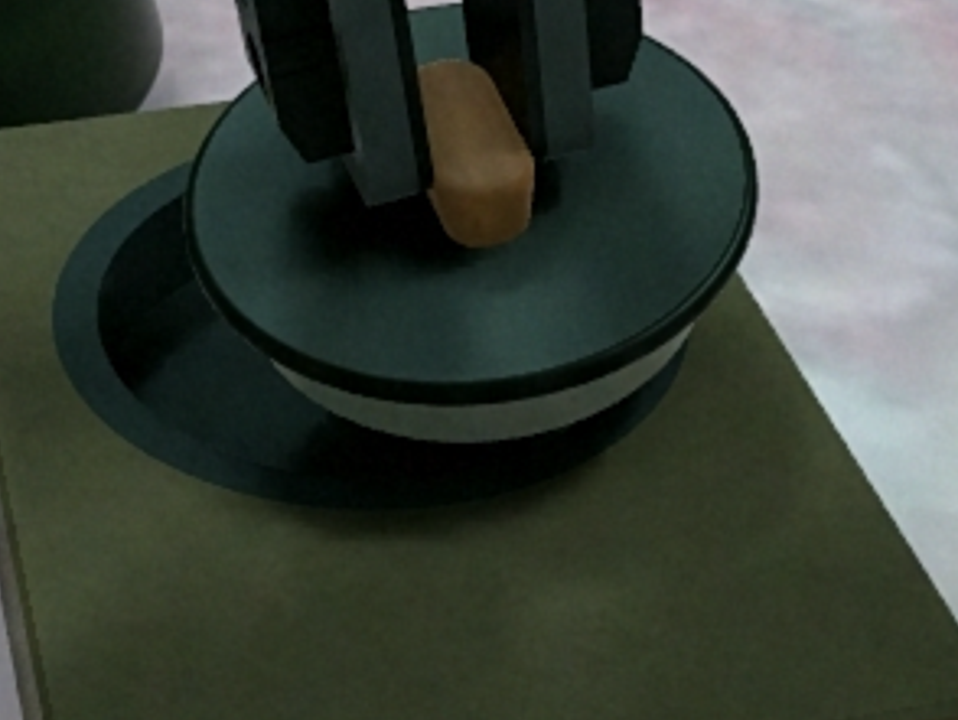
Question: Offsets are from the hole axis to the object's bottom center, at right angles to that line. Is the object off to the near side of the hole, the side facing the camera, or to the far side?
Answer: near
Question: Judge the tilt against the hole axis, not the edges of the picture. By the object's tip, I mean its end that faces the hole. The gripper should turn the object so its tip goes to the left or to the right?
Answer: So the tip goes to the left.
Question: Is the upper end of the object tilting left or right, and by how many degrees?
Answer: Left, 5 degrees
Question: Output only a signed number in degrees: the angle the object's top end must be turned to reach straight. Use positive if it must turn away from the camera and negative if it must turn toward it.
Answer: 9
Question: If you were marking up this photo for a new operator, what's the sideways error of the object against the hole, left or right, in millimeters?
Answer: Right, 11 mm
